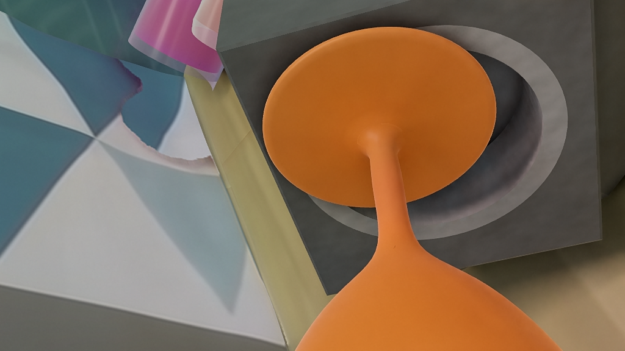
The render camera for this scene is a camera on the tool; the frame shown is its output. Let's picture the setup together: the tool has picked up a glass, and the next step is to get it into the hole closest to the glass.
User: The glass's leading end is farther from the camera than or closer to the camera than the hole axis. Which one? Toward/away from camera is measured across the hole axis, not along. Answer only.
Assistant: Closer
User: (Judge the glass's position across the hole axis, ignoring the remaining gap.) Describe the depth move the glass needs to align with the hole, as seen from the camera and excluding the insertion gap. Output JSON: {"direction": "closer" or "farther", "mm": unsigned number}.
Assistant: {"direction": "farther", "mm": 15.9}
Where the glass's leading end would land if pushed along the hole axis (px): (377, 118)
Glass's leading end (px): (378, 124)
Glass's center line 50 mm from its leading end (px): (396, 242)
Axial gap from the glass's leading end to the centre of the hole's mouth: 3.3 mm
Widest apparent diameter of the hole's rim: 231 px
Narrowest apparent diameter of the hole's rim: 174 px
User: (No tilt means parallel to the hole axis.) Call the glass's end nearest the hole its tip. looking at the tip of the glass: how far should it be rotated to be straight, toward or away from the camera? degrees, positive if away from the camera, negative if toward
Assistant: +3°
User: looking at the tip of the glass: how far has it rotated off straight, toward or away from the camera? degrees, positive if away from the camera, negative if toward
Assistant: -3°
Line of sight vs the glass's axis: 41 degrees
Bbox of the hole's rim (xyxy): [314, 48, 542, 225]
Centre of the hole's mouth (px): (428, 146)
